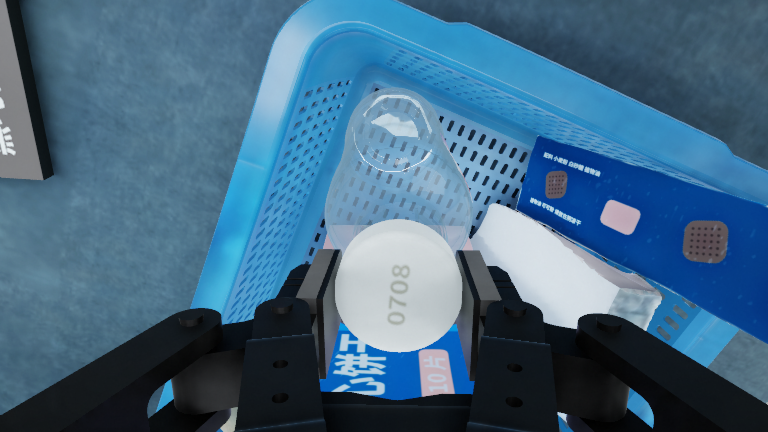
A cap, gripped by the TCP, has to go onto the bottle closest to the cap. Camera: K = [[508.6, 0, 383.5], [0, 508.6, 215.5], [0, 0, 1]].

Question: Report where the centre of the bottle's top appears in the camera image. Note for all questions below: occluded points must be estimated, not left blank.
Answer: [400, 257]
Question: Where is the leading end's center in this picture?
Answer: [398, 274]
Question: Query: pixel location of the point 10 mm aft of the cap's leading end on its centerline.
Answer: [398, 286]
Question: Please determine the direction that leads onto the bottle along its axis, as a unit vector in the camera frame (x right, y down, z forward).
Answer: [0.01, -0.40, 0.92]
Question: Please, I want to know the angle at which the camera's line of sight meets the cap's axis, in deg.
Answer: 20.2
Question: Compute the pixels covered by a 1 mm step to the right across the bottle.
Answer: 3.0
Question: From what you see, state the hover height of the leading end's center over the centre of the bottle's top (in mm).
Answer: 16.1
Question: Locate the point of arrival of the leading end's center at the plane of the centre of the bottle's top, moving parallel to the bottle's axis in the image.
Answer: [397, 250]
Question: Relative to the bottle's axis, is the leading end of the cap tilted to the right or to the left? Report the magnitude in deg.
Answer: 0.5 deg right
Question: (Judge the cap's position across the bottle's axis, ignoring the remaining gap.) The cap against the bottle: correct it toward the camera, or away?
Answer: away
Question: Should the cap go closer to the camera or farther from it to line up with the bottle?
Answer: Farther
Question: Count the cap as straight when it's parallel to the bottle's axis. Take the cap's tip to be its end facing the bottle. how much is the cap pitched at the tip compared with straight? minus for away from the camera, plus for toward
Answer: -9.9°
